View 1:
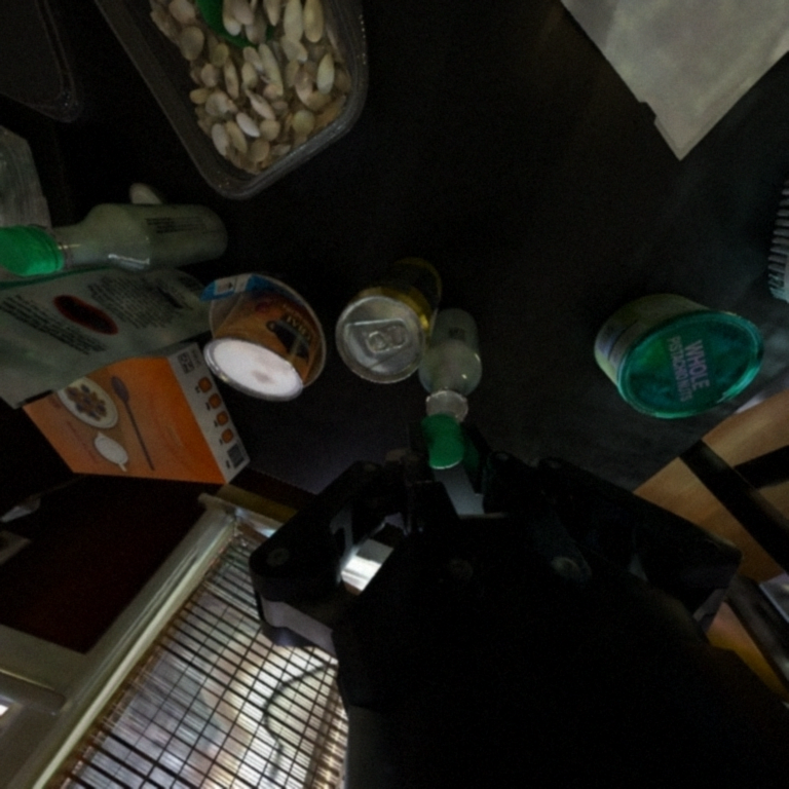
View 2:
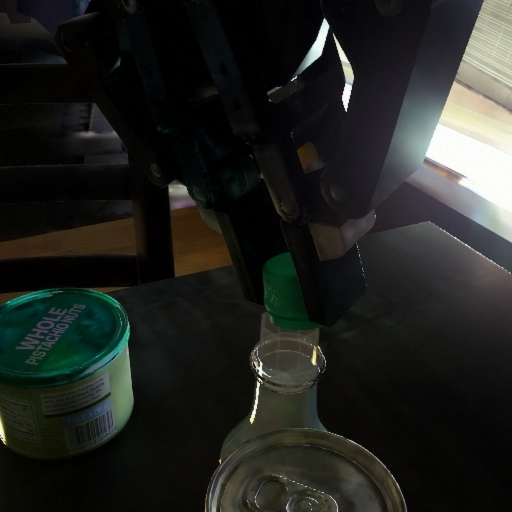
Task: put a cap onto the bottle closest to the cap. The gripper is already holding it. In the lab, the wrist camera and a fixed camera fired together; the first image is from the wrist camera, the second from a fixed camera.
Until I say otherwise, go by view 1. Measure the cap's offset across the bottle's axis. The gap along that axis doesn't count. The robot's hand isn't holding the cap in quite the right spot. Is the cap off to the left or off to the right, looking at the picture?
It's off to the left.
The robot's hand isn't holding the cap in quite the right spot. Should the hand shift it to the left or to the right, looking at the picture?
It should shift it to the right.
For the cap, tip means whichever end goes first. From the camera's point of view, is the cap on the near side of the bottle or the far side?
The far side.
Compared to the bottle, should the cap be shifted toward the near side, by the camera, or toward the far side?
Toward the near side, 2.8 mm.
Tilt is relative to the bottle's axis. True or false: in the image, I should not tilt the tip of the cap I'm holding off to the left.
True
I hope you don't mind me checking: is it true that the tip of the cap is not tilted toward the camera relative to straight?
No
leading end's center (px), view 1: (438, 430)
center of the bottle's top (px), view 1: (445, 422)
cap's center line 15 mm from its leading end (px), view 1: (442, 448)
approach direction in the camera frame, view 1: [0.19, -0.51, 0.84]
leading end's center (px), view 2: (304, 313)
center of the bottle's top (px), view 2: (290, 322)
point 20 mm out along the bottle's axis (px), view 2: (293, 272)
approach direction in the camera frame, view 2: [-0.03, 0.86, 0.50]
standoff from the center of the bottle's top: 4.4 mm
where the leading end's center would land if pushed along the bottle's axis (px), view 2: (303, 323)
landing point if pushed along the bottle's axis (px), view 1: (438, 425)
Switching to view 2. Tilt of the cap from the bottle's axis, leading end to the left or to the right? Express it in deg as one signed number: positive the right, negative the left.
8
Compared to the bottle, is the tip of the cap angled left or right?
Right.
